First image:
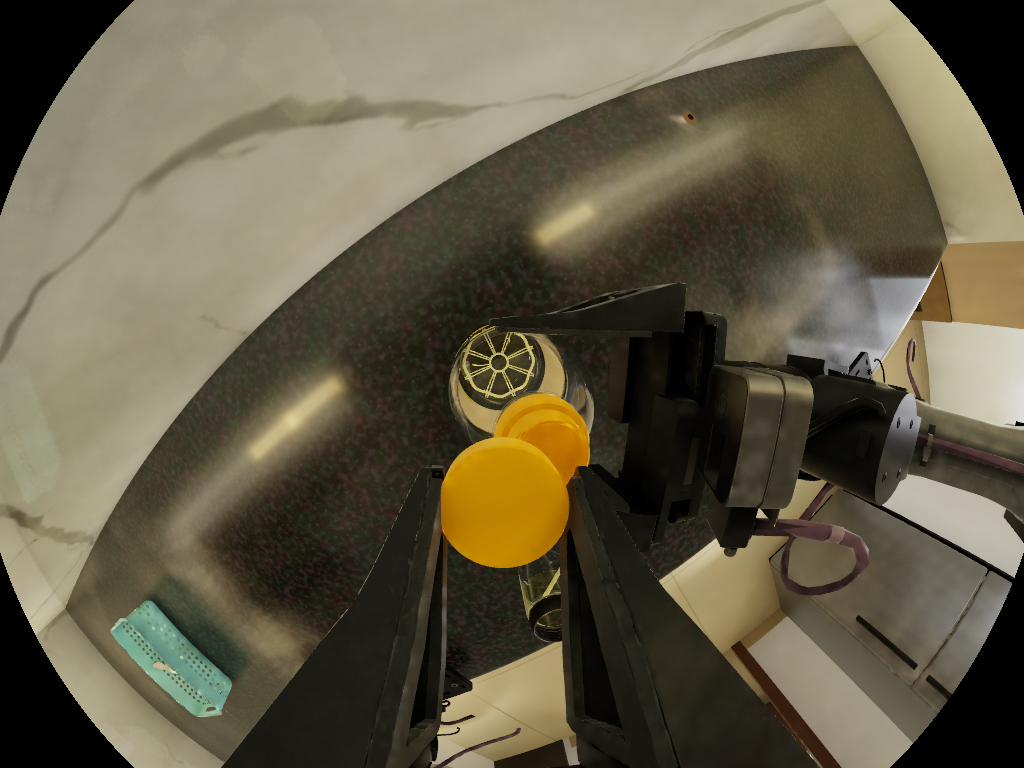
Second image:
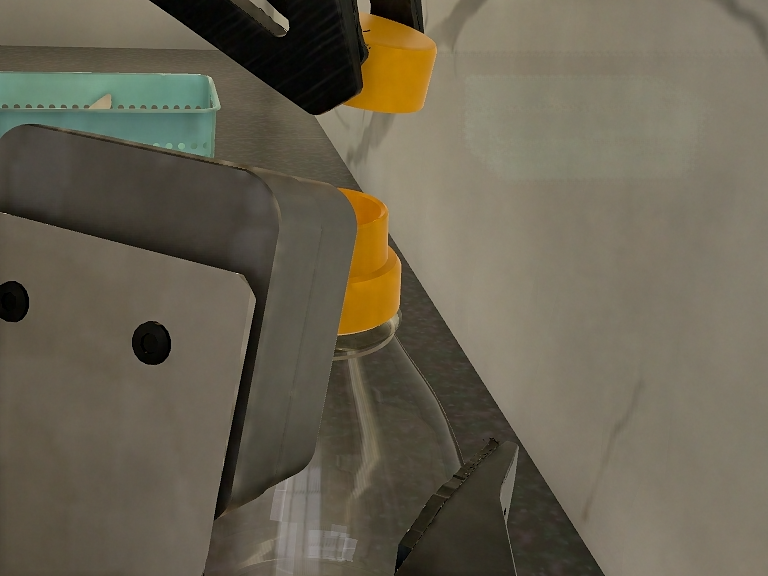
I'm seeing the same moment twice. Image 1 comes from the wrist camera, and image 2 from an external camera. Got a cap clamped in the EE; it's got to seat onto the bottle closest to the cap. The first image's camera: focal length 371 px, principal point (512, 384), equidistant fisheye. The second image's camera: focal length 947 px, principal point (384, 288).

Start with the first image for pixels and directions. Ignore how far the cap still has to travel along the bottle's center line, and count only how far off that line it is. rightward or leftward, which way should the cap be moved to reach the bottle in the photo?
rightward

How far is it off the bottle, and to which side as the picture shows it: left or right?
16 mm to the left

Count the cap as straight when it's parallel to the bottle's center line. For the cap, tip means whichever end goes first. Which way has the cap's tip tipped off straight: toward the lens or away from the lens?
Away from the lens, by 10°.

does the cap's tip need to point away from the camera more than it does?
no
